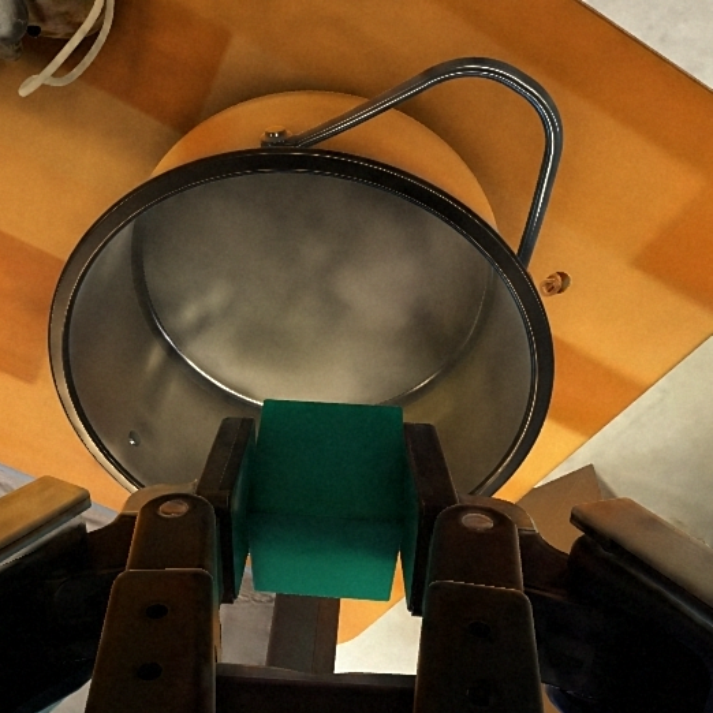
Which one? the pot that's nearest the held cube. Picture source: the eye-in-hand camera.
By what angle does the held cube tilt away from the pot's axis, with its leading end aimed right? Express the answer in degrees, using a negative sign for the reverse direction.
-1
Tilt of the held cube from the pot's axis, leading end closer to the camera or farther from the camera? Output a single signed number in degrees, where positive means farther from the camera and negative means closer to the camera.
-6
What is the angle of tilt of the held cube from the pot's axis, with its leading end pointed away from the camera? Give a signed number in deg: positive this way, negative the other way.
-6
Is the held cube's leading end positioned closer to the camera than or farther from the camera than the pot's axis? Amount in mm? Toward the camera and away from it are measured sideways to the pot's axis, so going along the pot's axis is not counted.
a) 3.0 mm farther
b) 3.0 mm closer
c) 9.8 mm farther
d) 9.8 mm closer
d
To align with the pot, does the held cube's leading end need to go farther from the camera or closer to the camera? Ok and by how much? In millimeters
9.8 mm farther
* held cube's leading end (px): [330, 448]
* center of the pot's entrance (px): [291, 401]
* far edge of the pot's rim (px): [277, 545]
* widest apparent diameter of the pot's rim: 469 px
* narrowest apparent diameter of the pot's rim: 369 px
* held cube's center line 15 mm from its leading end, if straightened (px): [326, 497]
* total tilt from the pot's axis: 6°
